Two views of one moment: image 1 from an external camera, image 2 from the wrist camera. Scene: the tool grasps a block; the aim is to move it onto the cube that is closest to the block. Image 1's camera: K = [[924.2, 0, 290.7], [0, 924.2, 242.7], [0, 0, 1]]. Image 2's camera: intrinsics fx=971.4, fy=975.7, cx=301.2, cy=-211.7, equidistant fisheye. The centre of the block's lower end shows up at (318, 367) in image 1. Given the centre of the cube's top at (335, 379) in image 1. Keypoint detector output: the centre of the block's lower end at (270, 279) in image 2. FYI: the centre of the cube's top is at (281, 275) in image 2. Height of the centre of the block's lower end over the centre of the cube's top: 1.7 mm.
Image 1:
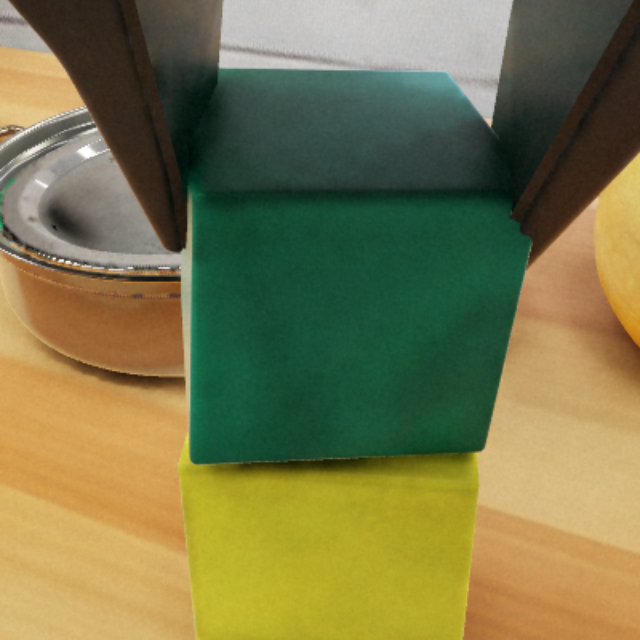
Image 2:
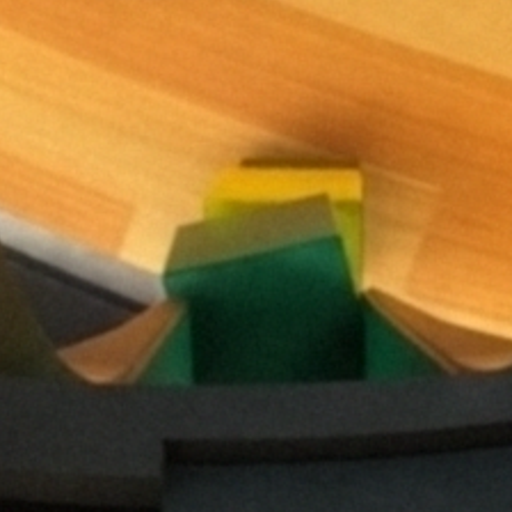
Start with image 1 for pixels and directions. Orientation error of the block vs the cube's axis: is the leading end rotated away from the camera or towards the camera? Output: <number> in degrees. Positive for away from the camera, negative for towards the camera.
0
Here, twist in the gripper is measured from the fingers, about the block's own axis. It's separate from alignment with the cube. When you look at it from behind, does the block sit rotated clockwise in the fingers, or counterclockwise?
counterclockwise
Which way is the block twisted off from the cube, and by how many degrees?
Counterclockwise, 14°
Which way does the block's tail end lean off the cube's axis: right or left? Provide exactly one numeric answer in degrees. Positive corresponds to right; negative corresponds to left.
5
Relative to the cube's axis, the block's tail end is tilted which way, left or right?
Right
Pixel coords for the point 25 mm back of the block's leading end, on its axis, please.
(338, 160)
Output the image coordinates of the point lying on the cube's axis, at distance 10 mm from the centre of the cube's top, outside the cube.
(335, 303)
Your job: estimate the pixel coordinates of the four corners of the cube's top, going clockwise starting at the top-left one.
(225, 299), (465, 308), (482, 485), (173, 466)
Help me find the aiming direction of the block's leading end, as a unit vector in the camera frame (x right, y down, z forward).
[-0.06, 0.86, 0.51]
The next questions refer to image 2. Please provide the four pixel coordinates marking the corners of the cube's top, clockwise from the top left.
(201, 198), (362, 200), (360, 346), (204, 342)
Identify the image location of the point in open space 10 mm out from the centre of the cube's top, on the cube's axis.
(277, 292)
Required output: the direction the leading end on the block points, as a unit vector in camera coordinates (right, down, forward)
[-0.04, 0.17, 0.99]
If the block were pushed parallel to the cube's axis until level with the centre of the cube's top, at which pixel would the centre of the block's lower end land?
(271, 276)
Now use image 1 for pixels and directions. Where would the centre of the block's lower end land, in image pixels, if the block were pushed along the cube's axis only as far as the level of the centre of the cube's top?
(318, 379)
